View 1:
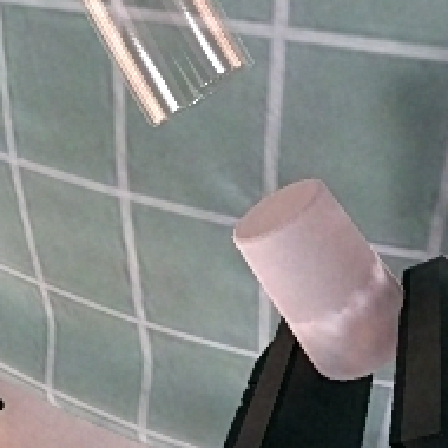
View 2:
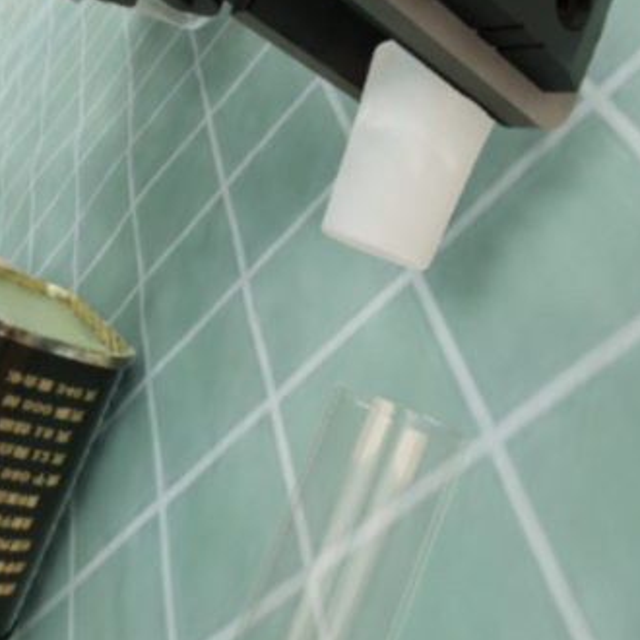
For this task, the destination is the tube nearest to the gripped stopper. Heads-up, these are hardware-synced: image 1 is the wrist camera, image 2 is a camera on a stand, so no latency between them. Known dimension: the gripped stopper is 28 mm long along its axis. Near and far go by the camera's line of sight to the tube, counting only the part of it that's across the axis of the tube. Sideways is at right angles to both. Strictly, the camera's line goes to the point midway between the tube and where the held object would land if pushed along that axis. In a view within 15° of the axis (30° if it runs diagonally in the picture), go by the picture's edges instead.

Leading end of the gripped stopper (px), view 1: (275, 207)
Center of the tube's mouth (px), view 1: (202, 94)
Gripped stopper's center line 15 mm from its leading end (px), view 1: (327, 282)
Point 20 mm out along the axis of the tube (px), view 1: (266, 194)
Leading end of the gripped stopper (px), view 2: (372, 251)
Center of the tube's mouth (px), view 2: (402, 410)
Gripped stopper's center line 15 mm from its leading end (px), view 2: (409, 153)
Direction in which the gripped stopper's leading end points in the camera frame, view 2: [-0.37, 0.92, -0.10]
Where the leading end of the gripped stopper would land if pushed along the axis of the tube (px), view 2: (321, 377)
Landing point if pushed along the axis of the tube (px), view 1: (207, 100)

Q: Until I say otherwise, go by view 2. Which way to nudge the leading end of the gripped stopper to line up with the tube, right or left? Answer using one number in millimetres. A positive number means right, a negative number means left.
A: 12

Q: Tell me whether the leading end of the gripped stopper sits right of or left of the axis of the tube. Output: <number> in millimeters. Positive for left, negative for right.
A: 12

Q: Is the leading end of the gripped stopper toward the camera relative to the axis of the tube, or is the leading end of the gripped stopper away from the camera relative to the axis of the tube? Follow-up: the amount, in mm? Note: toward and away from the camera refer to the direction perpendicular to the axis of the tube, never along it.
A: 2 mm toward

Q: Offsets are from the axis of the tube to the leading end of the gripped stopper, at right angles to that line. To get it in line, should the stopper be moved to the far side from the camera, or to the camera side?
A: To the far side from the camera, 2 mm.

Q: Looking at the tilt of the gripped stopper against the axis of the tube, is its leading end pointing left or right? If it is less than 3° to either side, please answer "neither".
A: neither

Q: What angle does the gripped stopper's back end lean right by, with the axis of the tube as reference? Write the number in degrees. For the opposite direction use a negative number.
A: -1

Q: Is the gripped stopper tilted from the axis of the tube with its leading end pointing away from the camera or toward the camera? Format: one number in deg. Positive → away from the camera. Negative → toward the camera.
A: 0

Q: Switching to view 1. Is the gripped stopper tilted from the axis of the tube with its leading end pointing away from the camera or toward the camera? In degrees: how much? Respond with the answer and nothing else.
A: 1° away

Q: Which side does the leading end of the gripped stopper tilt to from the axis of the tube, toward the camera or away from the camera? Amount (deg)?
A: 1° away
